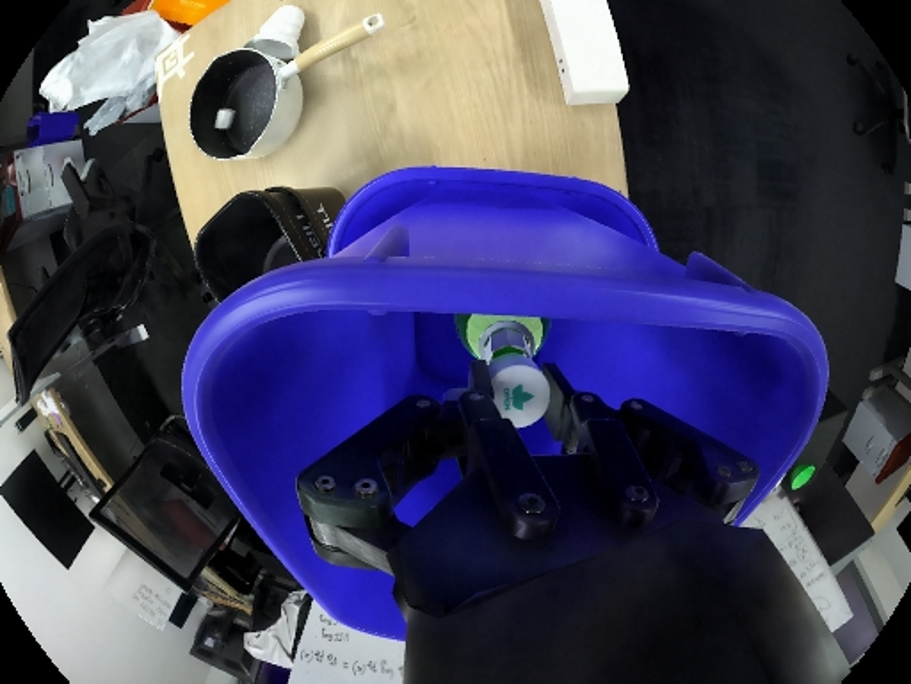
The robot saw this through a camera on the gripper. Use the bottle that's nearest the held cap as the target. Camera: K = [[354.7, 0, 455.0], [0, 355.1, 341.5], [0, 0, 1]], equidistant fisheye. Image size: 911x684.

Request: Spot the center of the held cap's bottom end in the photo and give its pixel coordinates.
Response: (511, 382)
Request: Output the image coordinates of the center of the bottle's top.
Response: (508, 364)
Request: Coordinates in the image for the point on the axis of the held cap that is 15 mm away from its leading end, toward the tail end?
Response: (516, 393)
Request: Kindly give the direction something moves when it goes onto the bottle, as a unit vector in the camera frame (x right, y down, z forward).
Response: [0.07, -0.46, 0.89]
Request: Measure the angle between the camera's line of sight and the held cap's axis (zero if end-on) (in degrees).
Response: 20.4°
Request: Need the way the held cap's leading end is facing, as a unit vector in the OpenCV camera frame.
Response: [0.00, -0.20, 0.98]
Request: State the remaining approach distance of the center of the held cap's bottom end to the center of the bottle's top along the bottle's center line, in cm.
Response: 1.4 cm
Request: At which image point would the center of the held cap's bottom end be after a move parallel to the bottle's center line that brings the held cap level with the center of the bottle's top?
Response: (509, 368)
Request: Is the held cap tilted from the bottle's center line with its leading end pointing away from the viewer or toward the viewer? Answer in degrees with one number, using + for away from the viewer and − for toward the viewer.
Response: 14.8
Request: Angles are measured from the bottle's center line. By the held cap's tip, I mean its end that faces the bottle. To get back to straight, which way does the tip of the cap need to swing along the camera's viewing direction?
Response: Toward the camera
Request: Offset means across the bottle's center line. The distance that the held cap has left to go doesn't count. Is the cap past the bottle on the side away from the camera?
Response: Yes
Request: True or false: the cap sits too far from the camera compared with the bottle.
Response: True
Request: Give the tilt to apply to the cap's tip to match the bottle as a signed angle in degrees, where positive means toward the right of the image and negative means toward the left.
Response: +6.8°
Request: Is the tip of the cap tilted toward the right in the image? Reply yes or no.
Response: no
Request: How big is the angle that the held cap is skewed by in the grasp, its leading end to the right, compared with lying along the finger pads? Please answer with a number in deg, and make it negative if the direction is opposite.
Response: 0.5
